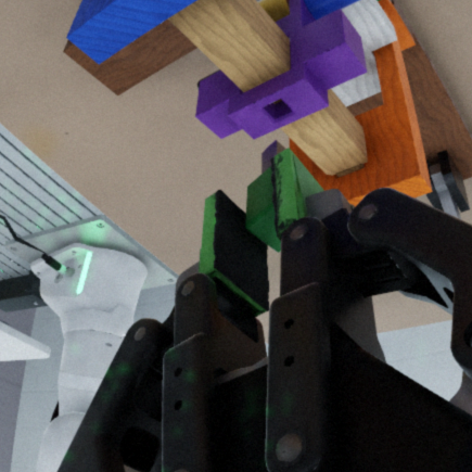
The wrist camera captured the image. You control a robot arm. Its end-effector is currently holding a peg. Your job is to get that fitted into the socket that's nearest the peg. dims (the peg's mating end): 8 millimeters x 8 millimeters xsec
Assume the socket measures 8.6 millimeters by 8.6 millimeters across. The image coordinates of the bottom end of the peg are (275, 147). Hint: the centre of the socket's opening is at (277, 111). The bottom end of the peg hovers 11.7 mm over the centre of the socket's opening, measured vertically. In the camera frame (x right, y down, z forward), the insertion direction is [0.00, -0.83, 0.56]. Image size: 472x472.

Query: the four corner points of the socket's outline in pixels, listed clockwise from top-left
(261, 108), (281, 99), (294, 113), (274, 122)
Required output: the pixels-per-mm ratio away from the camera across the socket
1.8
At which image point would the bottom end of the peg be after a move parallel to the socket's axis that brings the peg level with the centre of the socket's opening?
(275, 125)
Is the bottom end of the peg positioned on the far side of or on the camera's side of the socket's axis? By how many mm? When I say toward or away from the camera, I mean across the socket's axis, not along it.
Far side, 8 mm
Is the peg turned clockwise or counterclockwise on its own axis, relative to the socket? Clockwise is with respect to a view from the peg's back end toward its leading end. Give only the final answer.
Counterclockwise
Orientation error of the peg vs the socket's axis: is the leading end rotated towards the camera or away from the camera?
Away
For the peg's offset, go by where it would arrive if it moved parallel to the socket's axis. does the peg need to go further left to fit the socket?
no
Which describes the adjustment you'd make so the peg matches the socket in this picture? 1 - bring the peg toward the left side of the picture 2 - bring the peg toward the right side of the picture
2
